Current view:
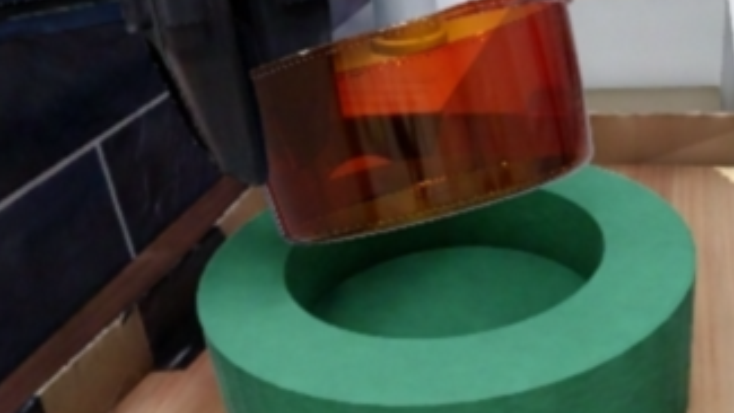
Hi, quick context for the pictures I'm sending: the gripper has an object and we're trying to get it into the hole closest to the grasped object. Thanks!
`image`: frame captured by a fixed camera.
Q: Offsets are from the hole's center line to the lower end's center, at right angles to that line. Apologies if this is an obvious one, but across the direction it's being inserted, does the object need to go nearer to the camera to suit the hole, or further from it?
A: further

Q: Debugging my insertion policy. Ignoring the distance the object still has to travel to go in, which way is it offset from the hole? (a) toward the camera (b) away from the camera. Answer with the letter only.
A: a

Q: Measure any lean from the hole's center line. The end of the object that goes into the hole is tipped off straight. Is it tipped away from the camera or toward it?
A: toward

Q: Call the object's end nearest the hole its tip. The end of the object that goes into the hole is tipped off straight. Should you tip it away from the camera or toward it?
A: away

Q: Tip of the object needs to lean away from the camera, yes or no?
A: Yes

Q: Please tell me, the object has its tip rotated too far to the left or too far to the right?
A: Too far to the right.

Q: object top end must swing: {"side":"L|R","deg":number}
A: {"side":"R","deg":8.3}

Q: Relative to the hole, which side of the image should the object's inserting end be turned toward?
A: Left
